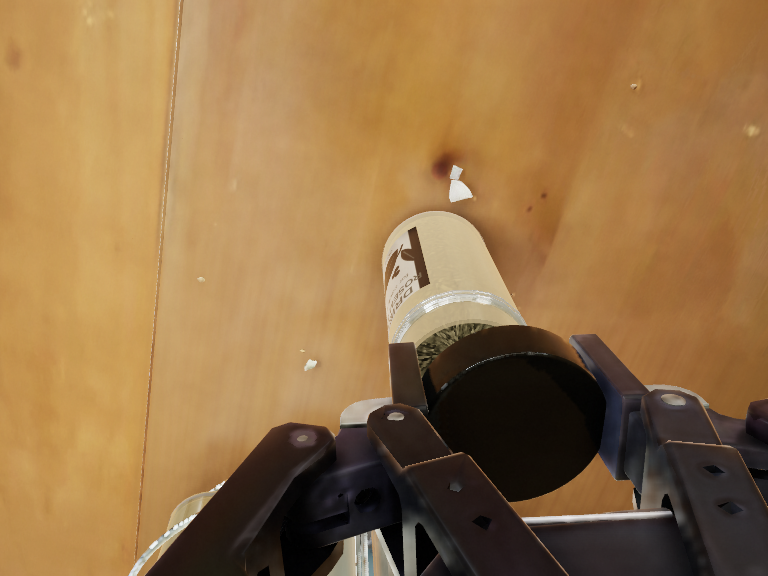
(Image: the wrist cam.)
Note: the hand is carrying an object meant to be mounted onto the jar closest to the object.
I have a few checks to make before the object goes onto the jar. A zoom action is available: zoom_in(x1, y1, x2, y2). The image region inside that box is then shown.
zoom_in(250, 206, 620, 576)
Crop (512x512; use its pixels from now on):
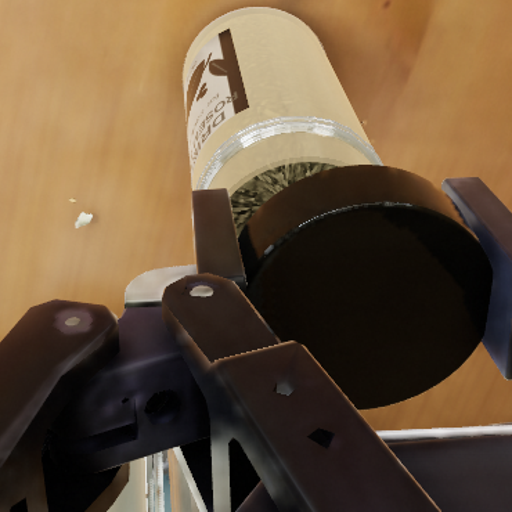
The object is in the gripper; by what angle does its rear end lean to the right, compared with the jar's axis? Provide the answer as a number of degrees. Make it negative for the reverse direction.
1
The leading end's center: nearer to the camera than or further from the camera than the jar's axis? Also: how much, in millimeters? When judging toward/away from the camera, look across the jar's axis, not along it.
nearer, 4 mm
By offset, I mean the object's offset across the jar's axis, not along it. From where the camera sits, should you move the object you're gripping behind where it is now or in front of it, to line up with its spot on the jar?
Behind
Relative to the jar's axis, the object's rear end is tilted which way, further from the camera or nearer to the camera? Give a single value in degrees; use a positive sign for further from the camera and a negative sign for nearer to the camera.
1
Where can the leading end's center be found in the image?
(349, 270)
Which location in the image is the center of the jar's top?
(301, 241)
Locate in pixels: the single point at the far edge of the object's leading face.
(376, 358)
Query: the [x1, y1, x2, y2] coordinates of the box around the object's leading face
[227, 163, 471, 364]
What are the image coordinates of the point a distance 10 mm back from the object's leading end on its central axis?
(363, 305)
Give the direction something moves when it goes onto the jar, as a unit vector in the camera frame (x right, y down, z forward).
[-0.04, -0.43, 0.90]
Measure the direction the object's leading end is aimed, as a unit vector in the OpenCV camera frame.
[-0.06, -0.44, 0.89]
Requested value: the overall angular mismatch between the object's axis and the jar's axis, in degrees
1 degree
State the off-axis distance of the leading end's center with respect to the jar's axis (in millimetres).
8 mm
